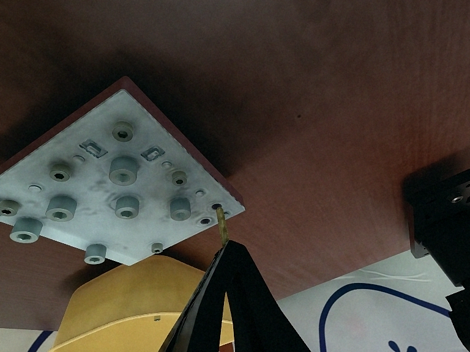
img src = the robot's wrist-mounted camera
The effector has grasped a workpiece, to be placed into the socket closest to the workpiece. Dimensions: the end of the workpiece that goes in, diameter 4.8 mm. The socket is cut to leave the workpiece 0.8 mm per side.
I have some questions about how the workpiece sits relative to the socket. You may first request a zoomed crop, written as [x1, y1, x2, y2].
[160, 180, 260, 280]
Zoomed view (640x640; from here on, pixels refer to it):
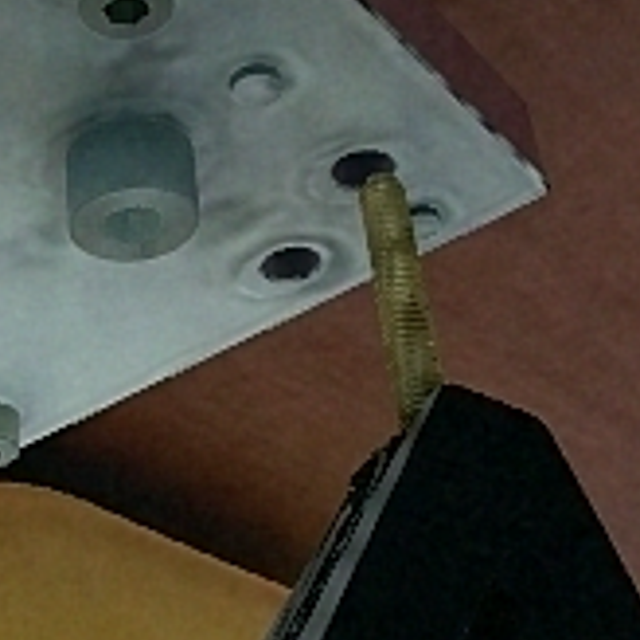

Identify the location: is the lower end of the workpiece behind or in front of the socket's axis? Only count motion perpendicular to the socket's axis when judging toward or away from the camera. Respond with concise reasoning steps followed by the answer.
Leading end at (380, 183), socket at (362, 171)
Gap along the axis ≈ 3.7 mm
Pushed straight in, it lands at (374, 154)
Its miss has a component of 13.9 px toward the viewer
Scale that way ≈ 5.63 px/mm
Offset = 13.9 / 5.63 = 2.5 mm
Answer: in front

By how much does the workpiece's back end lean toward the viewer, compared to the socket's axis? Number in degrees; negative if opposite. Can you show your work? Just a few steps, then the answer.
Leading end at (380, 183)
20 mm back along its center line: (412, 355)
If it were straight, that would be at (412, 356)
The difference has a component of 0.5 px toward the viewer
At about 5.27 px/mm, that's 0.5 / 5.27 = 0.1 mm
Its back end leans asin(0.1 / 20) = 0° that way
Answer: 0
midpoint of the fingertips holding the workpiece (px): (448, 466)
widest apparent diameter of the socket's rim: 62 px
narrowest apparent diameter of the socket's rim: 36 px
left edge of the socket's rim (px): (331, 177)
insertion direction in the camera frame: [-0.20, -0.72, 0.66]
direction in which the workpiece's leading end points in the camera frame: [-0.20, -0.72, 0.67]
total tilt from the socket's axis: 0 degrees
